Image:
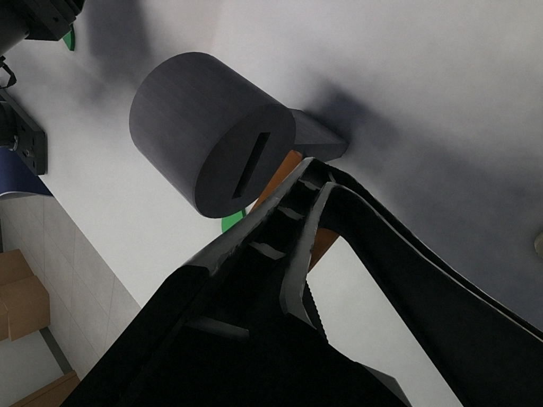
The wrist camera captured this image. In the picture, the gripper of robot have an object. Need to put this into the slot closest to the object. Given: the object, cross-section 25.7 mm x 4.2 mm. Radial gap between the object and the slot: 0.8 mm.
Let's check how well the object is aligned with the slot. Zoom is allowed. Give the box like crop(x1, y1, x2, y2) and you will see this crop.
crop(170, 80, 390, 300)
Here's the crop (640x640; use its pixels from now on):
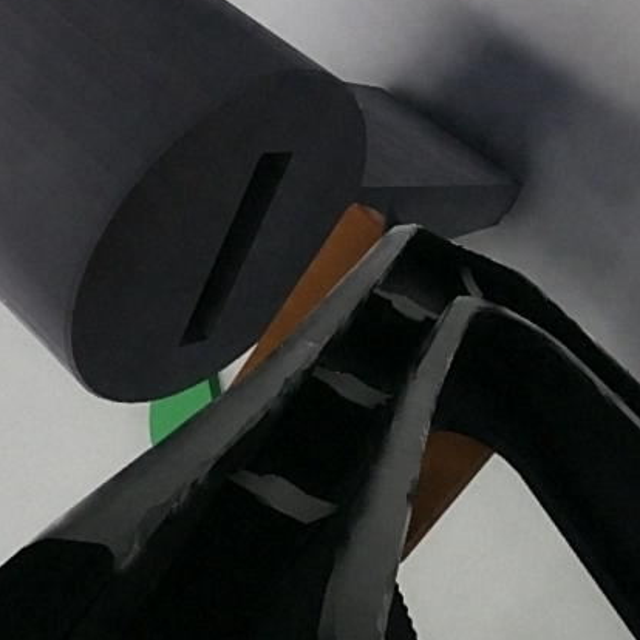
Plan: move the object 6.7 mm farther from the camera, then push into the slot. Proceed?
Not yet. Swing the object's rear end 3 deg up in the image and 4 deg farther from the camera, pivoting on its leading end. Roll it 11 deg counterclockwise, as seen from its rear end. Then make that move, and push it straight in.
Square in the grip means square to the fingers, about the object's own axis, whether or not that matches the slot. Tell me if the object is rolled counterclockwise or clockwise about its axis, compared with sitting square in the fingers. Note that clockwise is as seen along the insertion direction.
clockwise
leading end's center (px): (293, 304)
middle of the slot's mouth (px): (233, 254)
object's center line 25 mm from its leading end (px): (465, 470)
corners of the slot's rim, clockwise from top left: (261, 152), (294, 151), (209, 339), (177, 347)
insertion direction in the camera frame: [-0.69, -0.62, 0.37]
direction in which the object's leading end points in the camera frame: [-0.64, -0.64, 0.43]
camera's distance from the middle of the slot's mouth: 10.5 cm
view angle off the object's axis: 62 deg
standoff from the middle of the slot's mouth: 13.2 mm
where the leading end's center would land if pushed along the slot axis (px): (210, 234)
